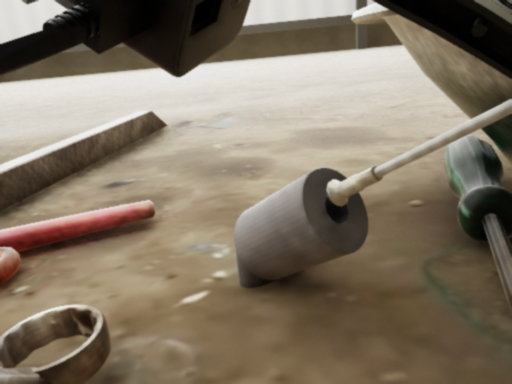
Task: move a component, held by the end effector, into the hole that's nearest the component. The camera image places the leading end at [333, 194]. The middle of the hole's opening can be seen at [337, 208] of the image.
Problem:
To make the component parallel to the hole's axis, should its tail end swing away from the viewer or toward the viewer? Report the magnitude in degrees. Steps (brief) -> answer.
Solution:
Leading end at [333, 194]
50 mm back along its center line: [479, 122]
If it were straight, that would be at [477, 121]
The difference has a component of 1.2 px away from the viewer
At about 1.59 px/mm, that's 1.2 / 1.59 = 0.8 mm
Its tail end leans asin(0.8 / 50) = 1° that way, so its leading end points toward the viewer
Answer: 1° toward

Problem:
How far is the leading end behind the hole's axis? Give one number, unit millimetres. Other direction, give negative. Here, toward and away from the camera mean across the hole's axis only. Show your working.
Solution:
Leading end at [333, 194], hole at [337, 208]
Gap along the axis ≈ 1.7 mm
Pushed straight in, it lands at [329, 196]
Its miss has a component of 1.0 px toward the viewer
Scale that way ≈ 1.94 px/mm
Offset = 1.0 / 1.94 = 0.5 mm
Answer: -0.5

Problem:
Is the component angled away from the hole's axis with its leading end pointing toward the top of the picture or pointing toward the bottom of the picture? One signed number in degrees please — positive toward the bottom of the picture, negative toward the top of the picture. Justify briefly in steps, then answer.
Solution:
Leading end at [333, 194]
50 mm back along its center line: [479, 122]
If it were straight, that would be at [477, 121]
The difference has a component of 1.6 px toward the bottom of the picture
At about 4.13 px/mm, that's 1.6 / 4.13 = 0.4 mm
Its tail end leans asin(0.4 / 50) = 0° that way
Answer: 0

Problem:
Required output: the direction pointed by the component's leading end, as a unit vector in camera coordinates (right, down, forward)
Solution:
[-0.58, 0.36, 0.73]

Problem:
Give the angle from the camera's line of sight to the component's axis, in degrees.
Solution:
52

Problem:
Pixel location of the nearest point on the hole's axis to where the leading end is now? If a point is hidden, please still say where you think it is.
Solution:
[340, 207]

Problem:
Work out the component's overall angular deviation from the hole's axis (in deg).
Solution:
1
